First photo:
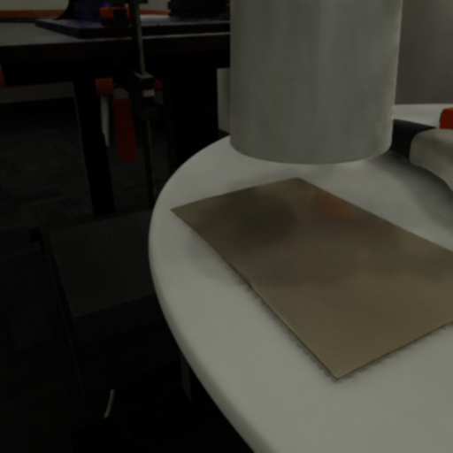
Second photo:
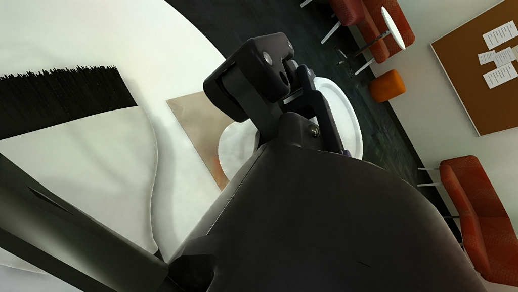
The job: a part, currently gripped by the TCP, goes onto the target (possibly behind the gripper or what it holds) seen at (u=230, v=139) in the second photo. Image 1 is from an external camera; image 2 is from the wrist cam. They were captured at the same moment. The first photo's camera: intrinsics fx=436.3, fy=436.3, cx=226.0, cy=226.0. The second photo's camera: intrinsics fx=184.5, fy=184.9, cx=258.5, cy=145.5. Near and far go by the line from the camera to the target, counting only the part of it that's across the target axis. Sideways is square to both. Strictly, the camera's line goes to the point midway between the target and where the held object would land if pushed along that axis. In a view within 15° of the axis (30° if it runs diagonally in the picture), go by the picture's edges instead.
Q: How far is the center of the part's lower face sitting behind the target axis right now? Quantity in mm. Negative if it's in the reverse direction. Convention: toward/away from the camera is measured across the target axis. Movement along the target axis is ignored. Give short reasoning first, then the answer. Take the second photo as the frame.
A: The second photo: leading end at (250, 155), target at (230, 139)
The first photo: leading end at (307, 143), target at (311, 240)
Let g be the gap along the axis, d the offset away from the second photo's camera, and s the offset downward in the second photo
s ≈ 32.6 mm
In the second photo it looks 8.4 mm out along the axis: 0.6 g + 0.8 d - 0.08 s = 8.4
In the first photo it looks 56.2 mm out along the axis: 0.88 g - 0.32 d + 0.36 s = 56.2
Solving: g = 43.6 mm, d = -19.0 mm
=> -19.0

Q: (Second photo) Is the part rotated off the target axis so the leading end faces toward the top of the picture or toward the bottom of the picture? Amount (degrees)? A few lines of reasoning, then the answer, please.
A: Leading end at (250, 155)
50 mm back along its center line: (277, 145)
If it were straight, that would be at (276, 142)
The difference has a component of 2.5 px toward the bottom of the picture
At about 0.92 px/mm, that's 2.5 / 0.92 = 2.7 mm
Its back end leans asin(2.7 / 50) = 3° that way, so its leading end points toward the top of the picture
=> Up, 3 degrees
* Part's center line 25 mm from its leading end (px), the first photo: (309, 99)
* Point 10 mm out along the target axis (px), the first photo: (312, 224)
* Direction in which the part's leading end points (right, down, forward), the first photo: [0.03, 0.91, 0.41]
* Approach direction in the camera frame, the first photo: [0.01, 0.89, 0.46]
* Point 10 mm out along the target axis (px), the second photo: (234, 136)
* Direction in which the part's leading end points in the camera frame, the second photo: [-0.63, 0.26, 0.73]
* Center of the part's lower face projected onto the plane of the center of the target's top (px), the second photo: (232, 163)
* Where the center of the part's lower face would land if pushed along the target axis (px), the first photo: (302, 211)
